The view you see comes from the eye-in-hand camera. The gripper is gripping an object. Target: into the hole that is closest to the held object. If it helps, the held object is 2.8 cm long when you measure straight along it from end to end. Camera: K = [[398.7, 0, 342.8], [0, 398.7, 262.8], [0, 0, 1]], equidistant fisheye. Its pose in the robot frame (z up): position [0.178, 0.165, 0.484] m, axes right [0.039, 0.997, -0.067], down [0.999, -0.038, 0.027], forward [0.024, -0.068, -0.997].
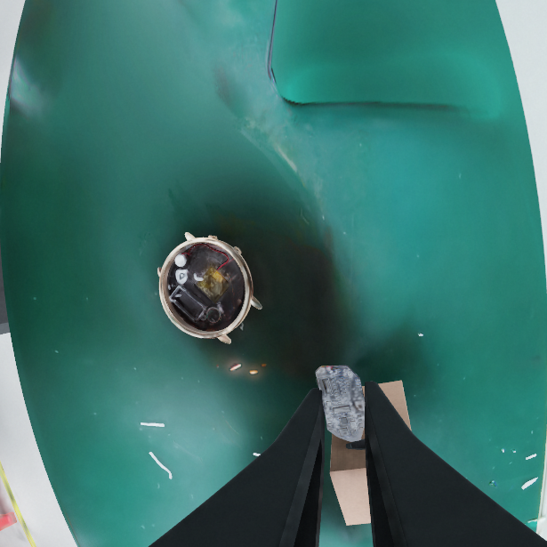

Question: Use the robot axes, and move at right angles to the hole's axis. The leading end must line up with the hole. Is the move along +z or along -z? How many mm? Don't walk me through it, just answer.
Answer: 2.5 mm -z

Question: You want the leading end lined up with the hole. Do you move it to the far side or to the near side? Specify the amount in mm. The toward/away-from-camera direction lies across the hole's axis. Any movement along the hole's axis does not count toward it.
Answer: 1.9 mm to the far side

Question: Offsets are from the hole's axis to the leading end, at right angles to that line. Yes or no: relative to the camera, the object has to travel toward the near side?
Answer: No

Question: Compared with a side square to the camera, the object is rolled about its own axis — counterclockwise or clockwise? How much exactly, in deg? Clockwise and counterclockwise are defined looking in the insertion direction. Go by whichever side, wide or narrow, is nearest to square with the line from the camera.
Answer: 10° clockwise

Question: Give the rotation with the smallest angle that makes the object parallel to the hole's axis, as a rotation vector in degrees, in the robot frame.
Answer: [0, 0, -1]

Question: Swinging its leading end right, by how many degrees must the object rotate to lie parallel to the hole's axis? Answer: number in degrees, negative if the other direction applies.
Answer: -1

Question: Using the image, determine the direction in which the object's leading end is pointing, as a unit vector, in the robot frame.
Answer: [0.95, 0.15, -0.28]

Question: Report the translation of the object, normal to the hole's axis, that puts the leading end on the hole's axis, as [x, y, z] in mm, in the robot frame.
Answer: [-1.5, 5.6, -2.5]

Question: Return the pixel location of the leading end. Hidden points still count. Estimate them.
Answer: (353, 440)

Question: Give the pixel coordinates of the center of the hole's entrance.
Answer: (373, 442)

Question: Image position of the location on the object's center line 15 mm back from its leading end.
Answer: (343, 403)

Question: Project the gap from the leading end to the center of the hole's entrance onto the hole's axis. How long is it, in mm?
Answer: 4.5 mm

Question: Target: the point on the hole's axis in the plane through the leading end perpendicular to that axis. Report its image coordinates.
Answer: (371, 432)

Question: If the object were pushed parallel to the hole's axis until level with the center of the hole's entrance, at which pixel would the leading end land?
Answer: (355, 450)

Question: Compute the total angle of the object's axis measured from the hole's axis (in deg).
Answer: 1
